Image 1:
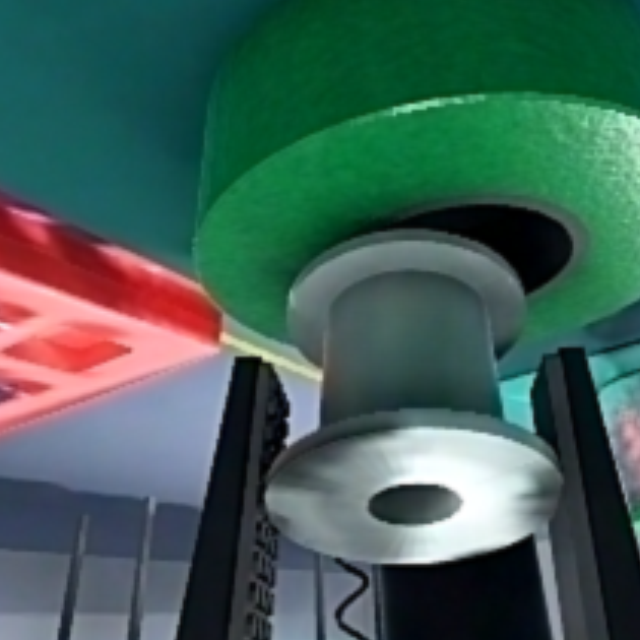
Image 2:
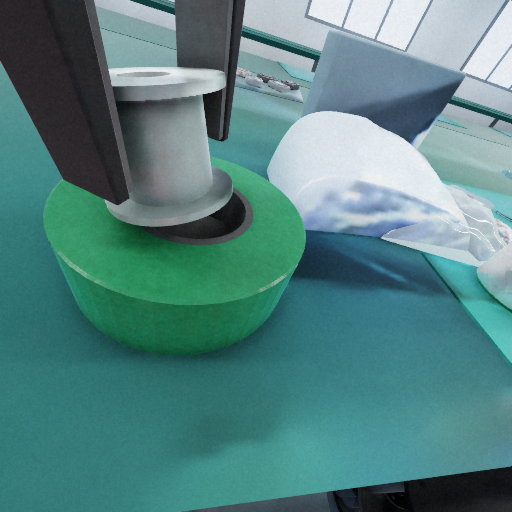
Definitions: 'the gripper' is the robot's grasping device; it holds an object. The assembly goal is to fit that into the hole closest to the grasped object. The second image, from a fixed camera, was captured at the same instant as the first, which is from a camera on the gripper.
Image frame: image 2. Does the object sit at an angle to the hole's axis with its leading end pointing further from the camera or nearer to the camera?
Nearer
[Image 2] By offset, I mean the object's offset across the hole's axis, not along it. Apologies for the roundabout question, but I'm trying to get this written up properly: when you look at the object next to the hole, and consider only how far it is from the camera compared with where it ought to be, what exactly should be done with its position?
Move it farther from the camera
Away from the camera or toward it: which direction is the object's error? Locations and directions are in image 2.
Toward the camera.
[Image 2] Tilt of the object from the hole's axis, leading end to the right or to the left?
Right
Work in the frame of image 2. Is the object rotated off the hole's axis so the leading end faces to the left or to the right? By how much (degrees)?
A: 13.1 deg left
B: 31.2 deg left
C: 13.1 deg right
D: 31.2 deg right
C
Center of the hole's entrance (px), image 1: (459, 266)
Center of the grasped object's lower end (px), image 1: (406, 311)
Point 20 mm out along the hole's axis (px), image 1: (472, 353)
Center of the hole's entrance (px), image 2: (194, 203)
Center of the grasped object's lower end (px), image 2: (173, 192)
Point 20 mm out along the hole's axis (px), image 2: (197, 164)
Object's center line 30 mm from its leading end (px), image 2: (153, 109)
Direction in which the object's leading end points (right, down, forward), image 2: [0.00, 0.75, 0.67]
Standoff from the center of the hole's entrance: 10.6 mm
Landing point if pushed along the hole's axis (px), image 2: (172, 212)
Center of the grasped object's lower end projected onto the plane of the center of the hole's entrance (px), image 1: (402, 266)
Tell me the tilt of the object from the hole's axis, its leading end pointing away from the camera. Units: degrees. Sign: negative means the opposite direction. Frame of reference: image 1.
13.8
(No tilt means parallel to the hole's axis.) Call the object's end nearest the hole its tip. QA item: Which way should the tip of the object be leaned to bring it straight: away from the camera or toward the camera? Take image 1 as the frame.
The tip should be leaned 13.8° toward the camera.
